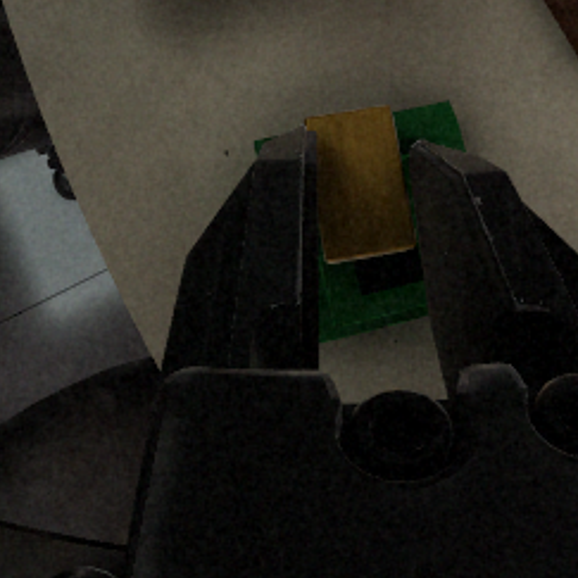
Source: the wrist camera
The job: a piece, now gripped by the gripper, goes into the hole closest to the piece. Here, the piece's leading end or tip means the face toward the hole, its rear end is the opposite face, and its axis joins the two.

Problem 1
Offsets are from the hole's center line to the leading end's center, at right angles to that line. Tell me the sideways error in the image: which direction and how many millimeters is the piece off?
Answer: Left, 7.3 mm
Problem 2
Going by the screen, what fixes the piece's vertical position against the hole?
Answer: Bring it lower
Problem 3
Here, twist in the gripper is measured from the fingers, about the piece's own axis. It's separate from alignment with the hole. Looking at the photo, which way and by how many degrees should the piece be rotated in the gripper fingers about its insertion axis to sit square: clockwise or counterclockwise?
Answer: clockwise, 9°
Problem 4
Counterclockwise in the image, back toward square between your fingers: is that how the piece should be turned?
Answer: No
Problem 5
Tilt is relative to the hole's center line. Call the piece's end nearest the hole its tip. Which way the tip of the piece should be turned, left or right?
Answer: It should be turned to the left.
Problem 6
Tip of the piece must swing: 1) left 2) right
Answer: 1
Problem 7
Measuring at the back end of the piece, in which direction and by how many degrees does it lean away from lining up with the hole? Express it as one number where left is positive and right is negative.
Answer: +5°
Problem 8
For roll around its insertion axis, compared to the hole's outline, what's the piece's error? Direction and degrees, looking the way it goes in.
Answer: Clockwise 4°
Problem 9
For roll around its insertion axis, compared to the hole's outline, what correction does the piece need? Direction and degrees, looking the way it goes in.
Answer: Counterclockwise 4°
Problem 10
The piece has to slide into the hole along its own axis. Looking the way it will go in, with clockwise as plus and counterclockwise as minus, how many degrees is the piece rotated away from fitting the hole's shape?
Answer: +4°
